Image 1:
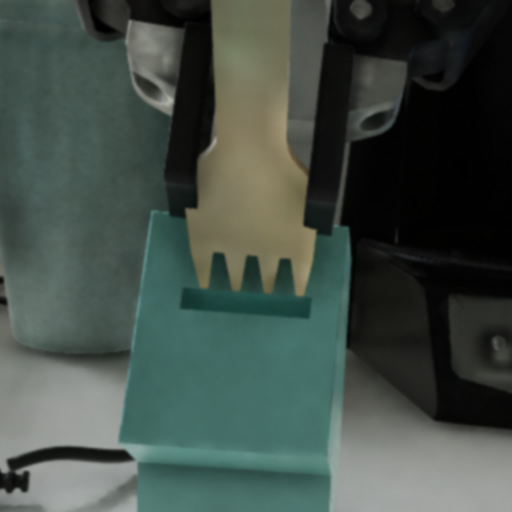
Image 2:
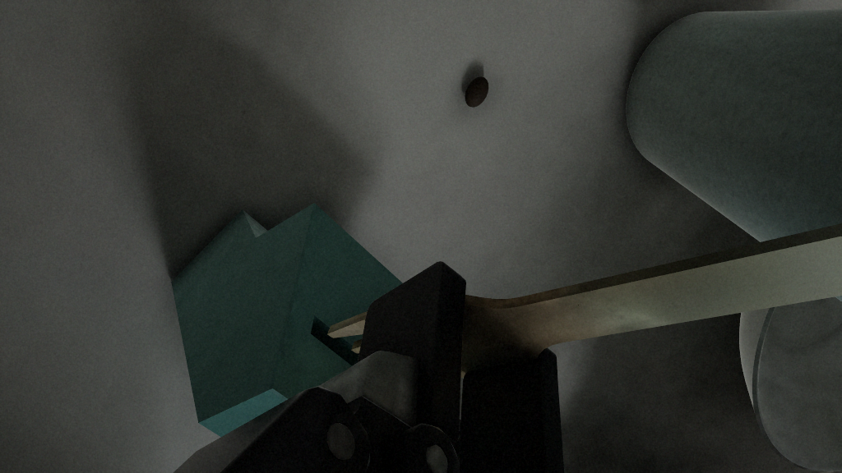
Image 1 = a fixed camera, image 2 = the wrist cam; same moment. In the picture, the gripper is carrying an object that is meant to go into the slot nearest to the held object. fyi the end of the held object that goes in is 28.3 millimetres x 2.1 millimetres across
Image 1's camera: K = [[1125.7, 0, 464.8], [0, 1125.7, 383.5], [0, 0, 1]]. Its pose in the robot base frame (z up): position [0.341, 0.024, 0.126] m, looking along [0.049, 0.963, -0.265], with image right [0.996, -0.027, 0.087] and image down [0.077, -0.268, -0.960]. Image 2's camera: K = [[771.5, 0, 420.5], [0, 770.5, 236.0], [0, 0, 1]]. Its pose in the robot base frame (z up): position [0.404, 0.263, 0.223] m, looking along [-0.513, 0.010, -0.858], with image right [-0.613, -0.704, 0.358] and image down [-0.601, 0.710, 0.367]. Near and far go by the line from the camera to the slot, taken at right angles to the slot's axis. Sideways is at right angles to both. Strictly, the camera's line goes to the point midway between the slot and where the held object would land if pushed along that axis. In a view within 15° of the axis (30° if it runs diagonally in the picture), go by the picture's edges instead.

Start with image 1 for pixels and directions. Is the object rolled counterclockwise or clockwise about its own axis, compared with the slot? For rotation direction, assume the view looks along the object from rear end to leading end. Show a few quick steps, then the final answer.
Across its leading end, its midline runs from (199, 284) to (304, 293)
Matched to the slot, that would run from (200, 282) to (304, 294)
So it's rolled about 2° counterclockwise
=> counterclockwise
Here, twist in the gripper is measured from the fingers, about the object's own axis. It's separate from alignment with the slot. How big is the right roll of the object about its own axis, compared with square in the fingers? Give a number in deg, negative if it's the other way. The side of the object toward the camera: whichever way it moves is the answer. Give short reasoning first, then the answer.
Across its leading end, its midline runs from (199, 284) to (304, 293)
Square in the fingers, that would run from (200, 283) to (304, 294)
So it's rolled about 1° right
=> +1
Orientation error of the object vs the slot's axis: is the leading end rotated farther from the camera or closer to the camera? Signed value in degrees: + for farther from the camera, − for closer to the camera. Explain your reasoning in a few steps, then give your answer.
Leading end at (252, 288)
50 mm back along its center line: (252, 140)
If it were straight, that would be at (224, 201)
The difference has a component of 56.0 px farther from the camera
At about 4.52 px/mm, that's 56.0 / 4.52 = 12.4 mm
Its rear end leans asin(12.4 / 50) = 14° that way, so its leading end points closer to the camera
=> -14
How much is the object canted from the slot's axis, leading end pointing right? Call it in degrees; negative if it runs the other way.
-11
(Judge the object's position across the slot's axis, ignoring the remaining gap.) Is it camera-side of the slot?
No.
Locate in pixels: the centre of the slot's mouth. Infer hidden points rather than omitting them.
(246, 303)
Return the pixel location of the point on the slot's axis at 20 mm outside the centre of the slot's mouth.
(235, 273)
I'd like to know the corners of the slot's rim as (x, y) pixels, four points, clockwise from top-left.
(182, 287), (311, 297), (309, 318), (179, 308)
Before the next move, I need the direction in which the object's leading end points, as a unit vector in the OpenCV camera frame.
[-0.16, 0.54, 0.83]
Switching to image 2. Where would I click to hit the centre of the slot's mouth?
(357, 359)
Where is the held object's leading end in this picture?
(366, 355)
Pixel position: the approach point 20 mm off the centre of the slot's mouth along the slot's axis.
(421, 329)
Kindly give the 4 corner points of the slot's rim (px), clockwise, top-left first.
(314, 315), (398, 382), (397, 400), (310, 333)
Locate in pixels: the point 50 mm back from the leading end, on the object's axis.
(531, 322)
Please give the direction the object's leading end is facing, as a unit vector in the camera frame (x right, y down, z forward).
[-0.69, 0.23, 0.69]
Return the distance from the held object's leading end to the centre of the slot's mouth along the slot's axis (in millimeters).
5.0 mm
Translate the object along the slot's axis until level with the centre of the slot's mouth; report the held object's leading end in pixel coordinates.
(350, 362)
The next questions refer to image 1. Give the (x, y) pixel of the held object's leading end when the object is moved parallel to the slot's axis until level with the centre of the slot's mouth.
(254, 295)
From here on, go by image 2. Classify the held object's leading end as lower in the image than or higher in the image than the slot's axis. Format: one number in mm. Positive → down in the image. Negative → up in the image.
0.0
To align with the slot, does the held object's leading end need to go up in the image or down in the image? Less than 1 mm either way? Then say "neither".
neither
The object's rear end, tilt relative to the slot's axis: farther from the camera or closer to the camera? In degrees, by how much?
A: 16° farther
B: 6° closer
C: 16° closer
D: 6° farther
C
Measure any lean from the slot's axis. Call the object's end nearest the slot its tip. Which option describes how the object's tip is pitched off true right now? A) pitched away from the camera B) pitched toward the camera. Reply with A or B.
A
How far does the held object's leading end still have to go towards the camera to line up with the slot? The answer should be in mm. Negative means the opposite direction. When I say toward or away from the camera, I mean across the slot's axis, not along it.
-2.8
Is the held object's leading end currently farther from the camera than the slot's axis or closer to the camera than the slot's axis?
closer
